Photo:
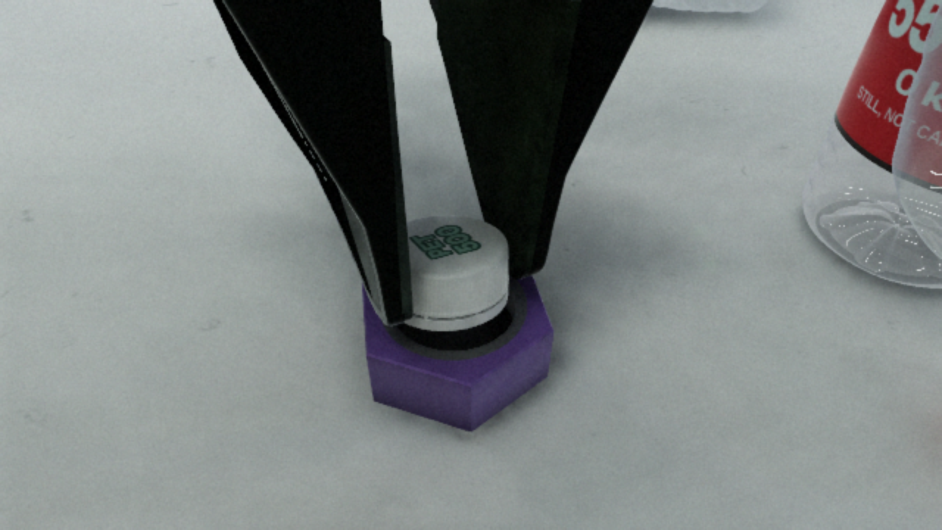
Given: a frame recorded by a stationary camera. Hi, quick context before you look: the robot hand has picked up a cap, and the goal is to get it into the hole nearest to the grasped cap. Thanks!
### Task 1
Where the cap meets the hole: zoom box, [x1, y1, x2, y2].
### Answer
[250, 140, 540, 430]
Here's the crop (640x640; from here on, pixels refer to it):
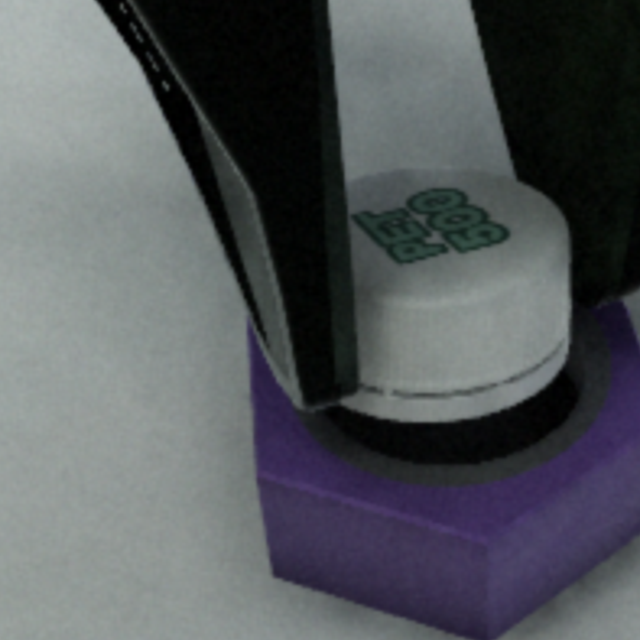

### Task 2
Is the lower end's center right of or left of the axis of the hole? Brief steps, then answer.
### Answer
Lower end at (432, 340), hole at (449, 360)
Gap along the axis ≈ 3.8 mm
Pushed straight in, it lands at (433, 364)
Its miss has a component of 16.0 px left
Scale that way ≈ 8.87 px/mm
Offset = 16.0 / 8.87 = 1.8 mm
Final answer: Left

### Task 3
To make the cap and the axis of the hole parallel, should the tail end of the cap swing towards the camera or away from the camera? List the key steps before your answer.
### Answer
Lower end at (432, 340)
10 mm back along its center line: (430, 262)
If it were straight, that would be at (430, 272)
The difference has a component of 11.1 px away from the camera
At about 6.16 px/mm, that's 11.1 / 6.16 = 1.8 mm
Its tail end leans asin(1.8 / 10) = 10° that way, so its lower end points towards the camera
Final answer: Towards

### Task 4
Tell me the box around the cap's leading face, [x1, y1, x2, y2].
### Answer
[295, 271, 568, 422]

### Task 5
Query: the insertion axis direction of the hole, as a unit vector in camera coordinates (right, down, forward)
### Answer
[-0.01, 0.75, 0.66]

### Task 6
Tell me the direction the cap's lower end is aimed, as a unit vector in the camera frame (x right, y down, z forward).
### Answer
[0.01, 0.86, 0.51]

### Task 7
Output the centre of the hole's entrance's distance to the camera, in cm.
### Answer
15.1 cm

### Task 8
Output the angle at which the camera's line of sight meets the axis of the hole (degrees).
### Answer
45°
